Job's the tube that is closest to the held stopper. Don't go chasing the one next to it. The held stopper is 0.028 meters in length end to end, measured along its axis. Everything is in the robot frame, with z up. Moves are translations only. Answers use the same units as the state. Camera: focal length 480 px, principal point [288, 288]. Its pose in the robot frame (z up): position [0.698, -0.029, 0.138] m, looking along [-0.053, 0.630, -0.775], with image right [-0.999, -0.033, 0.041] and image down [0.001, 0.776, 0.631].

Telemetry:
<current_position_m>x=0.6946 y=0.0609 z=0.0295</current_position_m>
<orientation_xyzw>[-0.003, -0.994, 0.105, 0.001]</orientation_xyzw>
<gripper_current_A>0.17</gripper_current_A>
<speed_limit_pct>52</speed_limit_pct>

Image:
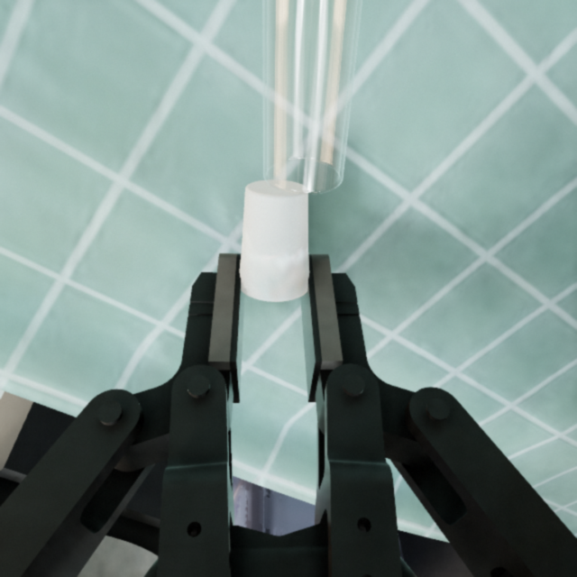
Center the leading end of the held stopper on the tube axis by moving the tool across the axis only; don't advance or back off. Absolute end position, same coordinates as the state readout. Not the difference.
x=0.6881 y=0.0609 z=0.0297
